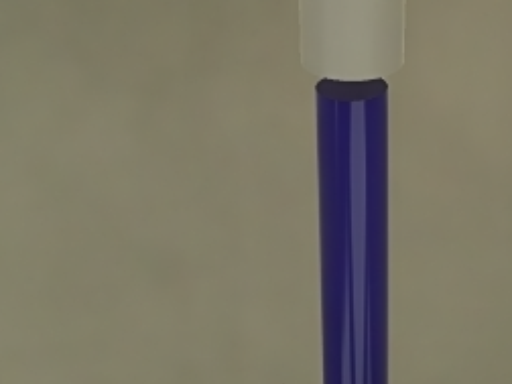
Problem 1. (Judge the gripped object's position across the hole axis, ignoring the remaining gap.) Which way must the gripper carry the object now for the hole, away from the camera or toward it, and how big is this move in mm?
Toward the camera, 1.9 mm.

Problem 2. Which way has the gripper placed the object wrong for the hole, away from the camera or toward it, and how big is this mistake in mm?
Away from the camera, 1.9 mm.

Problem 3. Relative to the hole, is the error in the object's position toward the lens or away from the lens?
Away from the lens
